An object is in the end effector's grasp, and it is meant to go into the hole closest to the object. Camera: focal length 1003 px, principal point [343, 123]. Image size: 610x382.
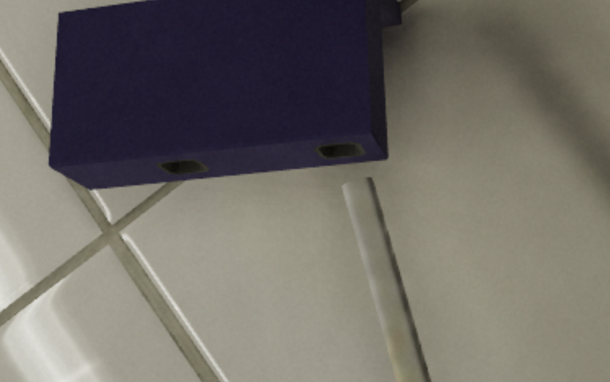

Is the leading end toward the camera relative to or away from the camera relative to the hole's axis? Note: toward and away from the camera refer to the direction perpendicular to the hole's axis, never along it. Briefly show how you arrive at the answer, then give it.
Leading end at [358, 185], hole at [339, 150]
Gap along the axis ≈ 5.1 mm
Pushed straight in, it lands at [356, 153]
Its miss has a component of 3.8 px away from the camera
Scale that way ≈ 1.99 px/mm
Offset = 3.8 / 1.99 = 1.9 mm
Answer: away
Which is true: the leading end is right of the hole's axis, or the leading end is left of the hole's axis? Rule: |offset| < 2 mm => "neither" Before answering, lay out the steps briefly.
Leading end at [358, 185], hole at [339, 150]
Gap along the axis ≈ 5.1 mm
Pushed straight in, it lands at [356, 153]
Its miss has a component of 16.9 px right
Scale that way ≈ 6.45 px/mm
Offset = 16.9 / 6.45 = 2.6 mm
Answer: right
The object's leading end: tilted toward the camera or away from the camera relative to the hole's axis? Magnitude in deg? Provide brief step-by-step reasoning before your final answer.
If it were straight, the object would be seen about 74° from end-on
It's seen about 69° from end-on
Its back end leans 74 - 69 = 5° toward the camera, so its leading end points away from the camera
Answer: 5° away
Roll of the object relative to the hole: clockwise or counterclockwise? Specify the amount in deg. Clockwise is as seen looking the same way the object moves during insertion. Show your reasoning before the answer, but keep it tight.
Across its leading end, its midline runs from [343, 189] to [373, 180]
Matched to the hole, that would run from [343, 190] to [372, 180]
So it's rolled about 2° clockwise
Answer: 2° clockwise
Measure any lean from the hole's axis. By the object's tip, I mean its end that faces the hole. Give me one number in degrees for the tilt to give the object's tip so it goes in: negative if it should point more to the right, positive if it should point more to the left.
-13°
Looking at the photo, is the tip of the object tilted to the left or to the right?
To the left.
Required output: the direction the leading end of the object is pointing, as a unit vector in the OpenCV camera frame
[-0.25, -0.88, 0.41]
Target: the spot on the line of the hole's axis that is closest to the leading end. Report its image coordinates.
[341, 182]
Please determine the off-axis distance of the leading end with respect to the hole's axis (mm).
3.2
